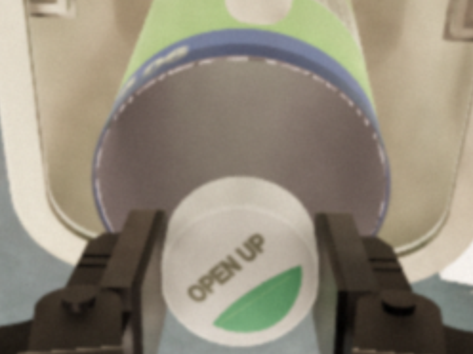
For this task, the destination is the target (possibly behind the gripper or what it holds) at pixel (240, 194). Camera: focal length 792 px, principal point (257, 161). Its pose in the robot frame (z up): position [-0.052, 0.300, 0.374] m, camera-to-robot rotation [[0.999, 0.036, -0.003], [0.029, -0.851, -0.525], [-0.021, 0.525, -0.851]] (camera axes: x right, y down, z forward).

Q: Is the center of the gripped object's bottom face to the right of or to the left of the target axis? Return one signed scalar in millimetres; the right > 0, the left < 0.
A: 1

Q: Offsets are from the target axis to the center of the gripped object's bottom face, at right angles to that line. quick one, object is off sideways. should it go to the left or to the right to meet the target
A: to the left

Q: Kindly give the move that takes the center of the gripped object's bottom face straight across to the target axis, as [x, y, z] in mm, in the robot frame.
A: [-0.7, 0.5, 0.0]

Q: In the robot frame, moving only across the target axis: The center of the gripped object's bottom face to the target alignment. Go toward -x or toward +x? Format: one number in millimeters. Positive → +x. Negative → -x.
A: -1

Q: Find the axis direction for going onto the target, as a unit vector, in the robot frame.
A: [0.00, 0.00, -1.00]

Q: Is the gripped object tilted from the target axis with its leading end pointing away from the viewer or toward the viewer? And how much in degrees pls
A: away, 12°

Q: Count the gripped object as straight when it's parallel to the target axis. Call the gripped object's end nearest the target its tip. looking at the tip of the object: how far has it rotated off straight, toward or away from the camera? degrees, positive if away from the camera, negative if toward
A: +12°

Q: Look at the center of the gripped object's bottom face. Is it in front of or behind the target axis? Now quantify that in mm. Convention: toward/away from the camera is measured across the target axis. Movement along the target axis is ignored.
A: 0 mm

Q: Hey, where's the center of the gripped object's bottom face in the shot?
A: (240, 246)

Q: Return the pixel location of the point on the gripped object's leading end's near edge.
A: (245, 176)

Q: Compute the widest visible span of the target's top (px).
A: 302 px

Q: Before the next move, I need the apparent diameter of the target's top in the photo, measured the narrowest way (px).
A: 250 px

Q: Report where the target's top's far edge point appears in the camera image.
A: (233, 307)

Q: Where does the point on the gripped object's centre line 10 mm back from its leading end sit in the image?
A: (240, 269)

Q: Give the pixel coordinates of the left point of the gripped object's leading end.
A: (164, 242)

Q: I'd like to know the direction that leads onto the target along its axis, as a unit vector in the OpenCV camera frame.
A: [0.02, -0.52, 0.85]

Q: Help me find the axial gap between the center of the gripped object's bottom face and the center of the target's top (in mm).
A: 18 mm

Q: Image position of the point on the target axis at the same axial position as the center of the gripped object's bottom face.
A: (237, 244)

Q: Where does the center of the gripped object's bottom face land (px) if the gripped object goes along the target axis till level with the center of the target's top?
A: (244, 196)
